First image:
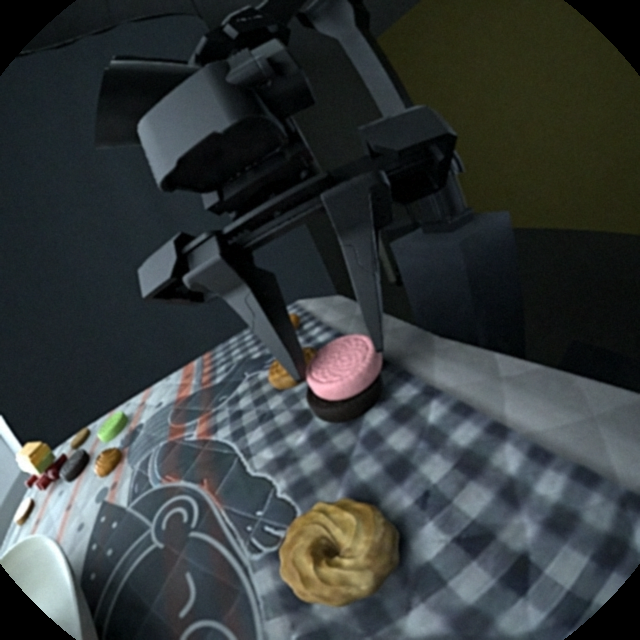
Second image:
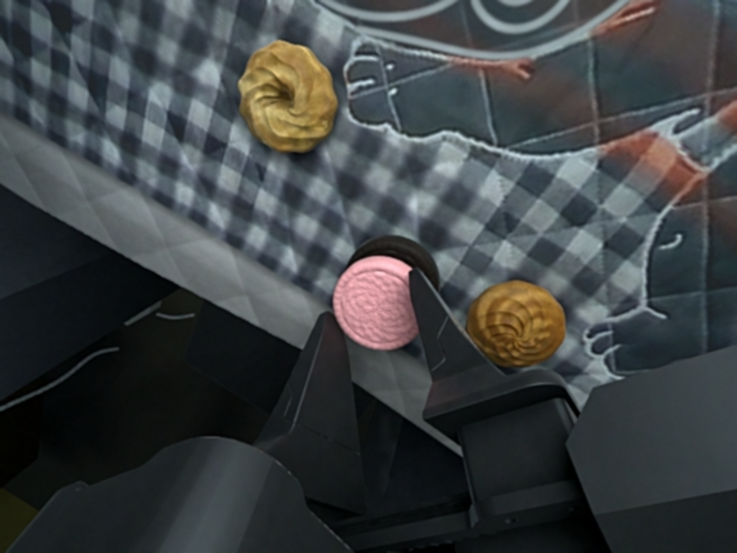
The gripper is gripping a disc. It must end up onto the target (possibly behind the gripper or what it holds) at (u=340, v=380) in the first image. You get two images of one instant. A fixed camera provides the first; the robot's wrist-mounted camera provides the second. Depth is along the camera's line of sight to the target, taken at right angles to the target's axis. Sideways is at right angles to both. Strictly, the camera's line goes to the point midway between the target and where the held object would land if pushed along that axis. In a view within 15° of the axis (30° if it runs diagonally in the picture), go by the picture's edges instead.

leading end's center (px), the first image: (347, 371)
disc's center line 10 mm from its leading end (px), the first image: (338, 357)
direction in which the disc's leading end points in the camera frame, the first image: [0.46, 0.79, 0.41]
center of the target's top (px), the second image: (388, 287)
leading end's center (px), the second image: (382, 299)
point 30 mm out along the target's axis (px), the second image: (371, 323)
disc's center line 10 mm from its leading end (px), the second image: (377, 308)
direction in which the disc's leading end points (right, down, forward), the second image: [0.24, -0.32, 0.92]
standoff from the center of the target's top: 2 mm
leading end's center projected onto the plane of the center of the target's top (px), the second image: (383, 297)
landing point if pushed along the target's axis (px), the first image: (348, 374)

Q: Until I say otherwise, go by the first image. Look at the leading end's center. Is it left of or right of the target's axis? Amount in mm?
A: 5 mm right

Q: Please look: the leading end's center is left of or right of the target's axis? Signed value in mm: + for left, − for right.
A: -5

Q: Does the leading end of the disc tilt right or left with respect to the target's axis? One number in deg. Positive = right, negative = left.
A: 4

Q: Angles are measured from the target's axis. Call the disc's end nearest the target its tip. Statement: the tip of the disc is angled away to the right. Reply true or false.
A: true

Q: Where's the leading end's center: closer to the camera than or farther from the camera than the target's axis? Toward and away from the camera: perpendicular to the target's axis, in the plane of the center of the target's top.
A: farther

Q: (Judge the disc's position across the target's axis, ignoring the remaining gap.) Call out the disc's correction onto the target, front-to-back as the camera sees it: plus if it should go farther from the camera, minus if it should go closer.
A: -2 mm

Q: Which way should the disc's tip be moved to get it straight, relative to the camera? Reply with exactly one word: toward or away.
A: toward

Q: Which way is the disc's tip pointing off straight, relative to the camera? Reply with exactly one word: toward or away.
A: away
